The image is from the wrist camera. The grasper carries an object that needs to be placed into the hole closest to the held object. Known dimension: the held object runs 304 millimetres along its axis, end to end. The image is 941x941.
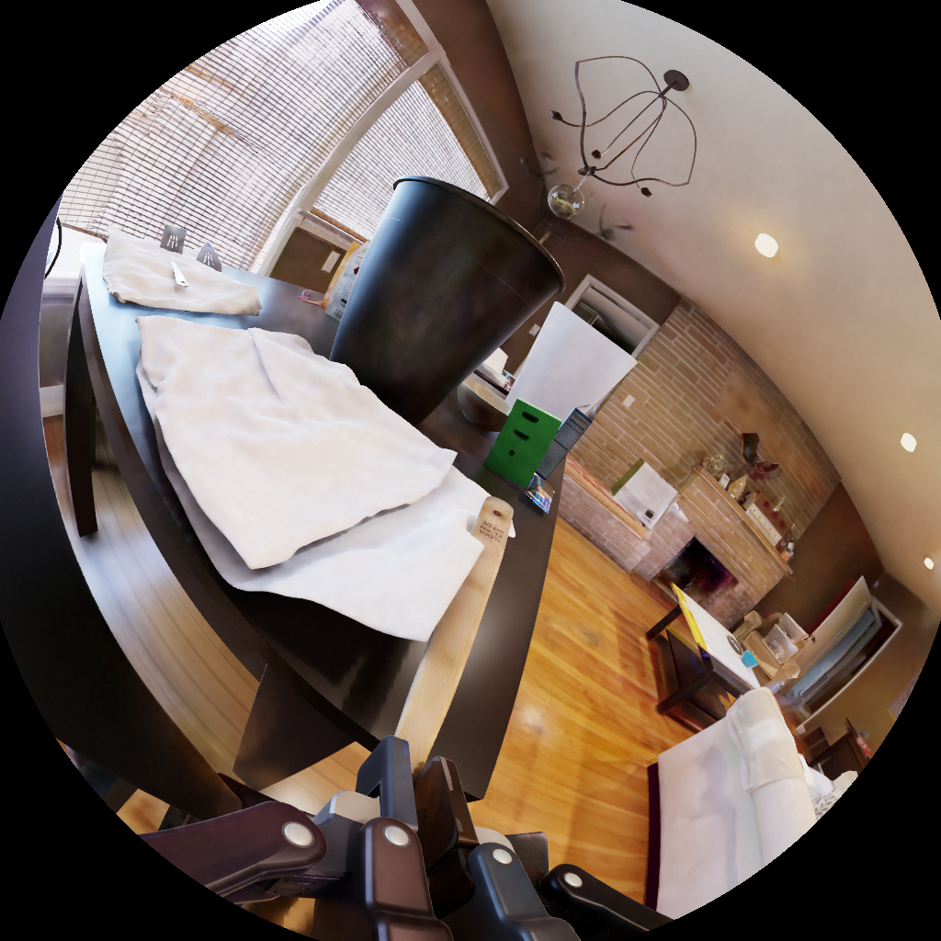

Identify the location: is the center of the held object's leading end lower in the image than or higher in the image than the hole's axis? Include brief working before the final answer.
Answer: Leading end at (499, 503), hole at (520, 435)
Gap along the axis ≈ 244.3 mm
Pushed straight in, it lands at (519, 439)
Its miss has a component of 3.6 px down in the image
Scale that way ≈ 0.7 px/mm
Offset = 3.6 / 0.7 = 5.1 mm
Final answer: lower
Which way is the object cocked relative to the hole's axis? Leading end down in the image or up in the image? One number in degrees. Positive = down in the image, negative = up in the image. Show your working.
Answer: Leading end at (499, 503)
50 mm back along its center line: (486, 542)
If it were straight, that would be at (489, 534)
The difference has a component of 8.3 px down in the image
At about 1.49 px/mm, that's 8.3 / 1.49 = 5.6 mm
Its rear end leans asin(5.6 / 50) = 6° that way, so its leading end points up in the image
Final answer: -6
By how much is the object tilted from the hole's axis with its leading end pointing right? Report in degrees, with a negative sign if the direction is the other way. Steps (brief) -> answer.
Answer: Leading end at (499, 503)
50 mm back along its center line: (486, 542)
If it were straight, that would be at (489, 534)
The difference has a component of 2.2 px left
At about 1.68 px/mm, that's 2.2 / 1.68 = 1.3 mm
Its rear end leans asin(1.3 / 50) = 1° that way, so its leading end points right
Final answer: 1
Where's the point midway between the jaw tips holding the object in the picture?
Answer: (404, 768)
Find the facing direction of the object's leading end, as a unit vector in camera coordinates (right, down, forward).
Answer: [0.22, -0.38, 0.90]
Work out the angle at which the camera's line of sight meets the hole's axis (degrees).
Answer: 11 degrees
